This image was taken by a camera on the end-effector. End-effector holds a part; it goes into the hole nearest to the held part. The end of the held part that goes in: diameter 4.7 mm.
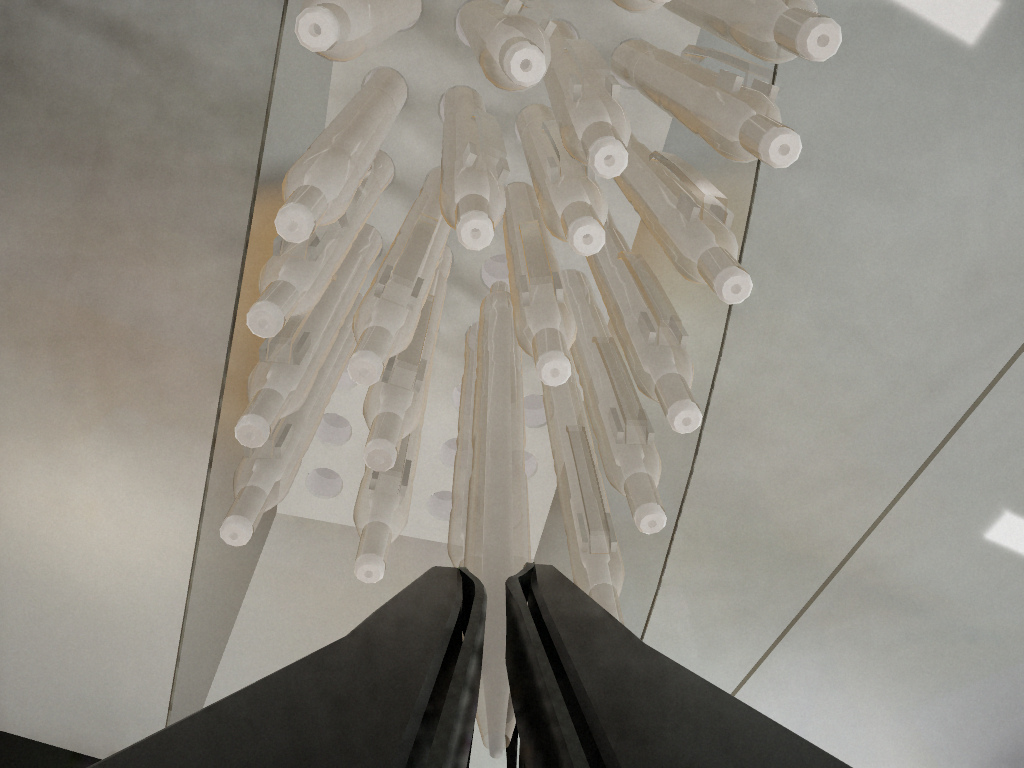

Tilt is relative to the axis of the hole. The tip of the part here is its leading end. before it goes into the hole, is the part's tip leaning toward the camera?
no
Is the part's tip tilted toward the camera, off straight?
No.
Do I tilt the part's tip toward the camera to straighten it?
Yes.
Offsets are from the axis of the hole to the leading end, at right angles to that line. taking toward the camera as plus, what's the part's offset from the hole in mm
-3 mm
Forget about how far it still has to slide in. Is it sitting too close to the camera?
No
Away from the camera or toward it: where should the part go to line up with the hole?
Toward it
